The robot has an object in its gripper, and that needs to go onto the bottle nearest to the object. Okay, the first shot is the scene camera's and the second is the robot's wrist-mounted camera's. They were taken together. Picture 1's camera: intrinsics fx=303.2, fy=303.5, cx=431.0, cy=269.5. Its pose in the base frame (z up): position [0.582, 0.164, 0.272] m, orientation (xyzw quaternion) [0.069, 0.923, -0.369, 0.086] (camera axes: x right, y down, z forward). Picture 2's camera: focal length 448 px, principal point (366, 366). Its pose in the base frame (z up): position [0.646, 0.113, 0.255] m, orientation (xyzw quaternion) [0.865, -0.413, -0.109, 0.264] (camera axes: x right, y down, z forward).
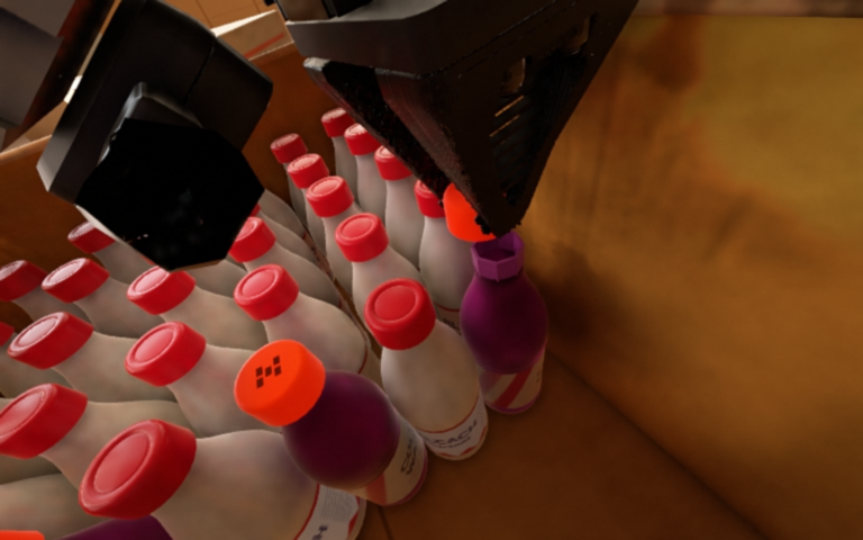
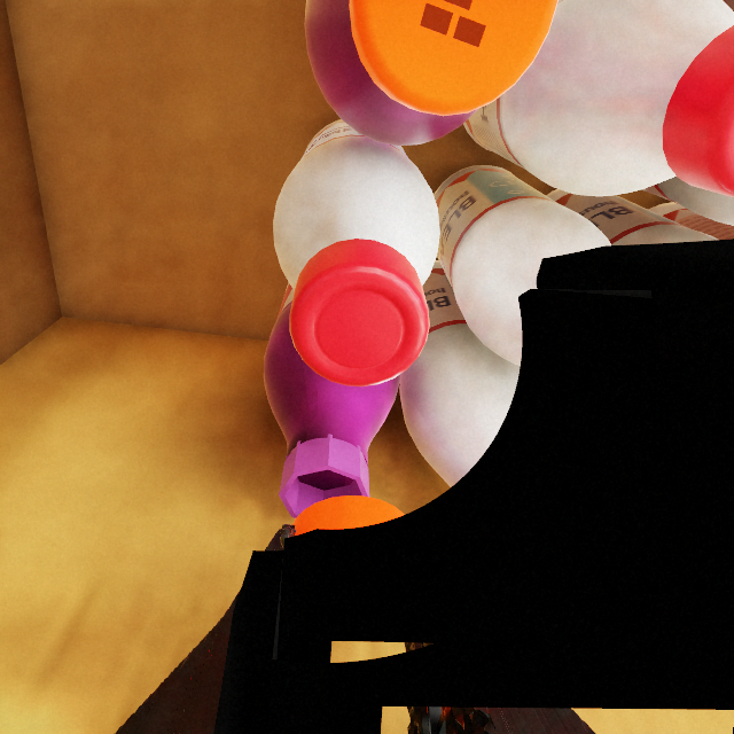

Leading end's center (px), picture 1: (480, 218)
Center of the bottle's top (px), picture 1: (496, 245)
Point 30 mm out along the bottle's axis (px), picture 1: (492, 190)
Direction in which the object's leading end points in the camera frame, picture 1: [0.20, 0.67, 0.71]
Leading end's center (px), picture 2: (351, 536)
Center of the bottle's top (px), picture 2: (324, 497)
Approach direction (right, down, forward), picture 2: [-0.03, -0.55, 0.84]
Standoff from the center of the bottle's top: 13.4 mm
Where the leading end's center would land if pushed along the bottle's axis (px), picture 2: (351, 493)
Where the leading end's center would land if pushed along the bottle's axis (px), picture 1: (482, 240)
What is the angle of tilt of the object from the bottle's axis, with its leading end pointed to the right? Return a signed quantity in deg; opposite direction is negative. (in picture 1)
-1
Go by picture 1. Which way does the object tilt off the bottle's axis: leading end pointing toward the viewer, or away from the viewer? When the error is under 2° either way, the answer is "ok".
ok
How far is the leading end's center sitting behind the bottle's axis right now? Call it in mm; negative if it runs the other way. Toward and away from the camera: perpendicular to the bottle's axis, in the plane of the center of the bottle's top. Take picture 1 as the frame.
4.1
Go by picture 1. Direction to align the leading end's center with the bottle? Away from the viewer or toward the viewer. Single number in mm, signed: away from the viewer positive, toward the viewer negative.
-4.1
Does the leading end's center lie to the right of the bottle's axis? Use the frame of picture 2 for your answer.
Yes
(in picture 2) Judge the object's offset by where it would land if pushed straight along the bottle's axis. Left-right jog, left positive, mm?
7.4 mm
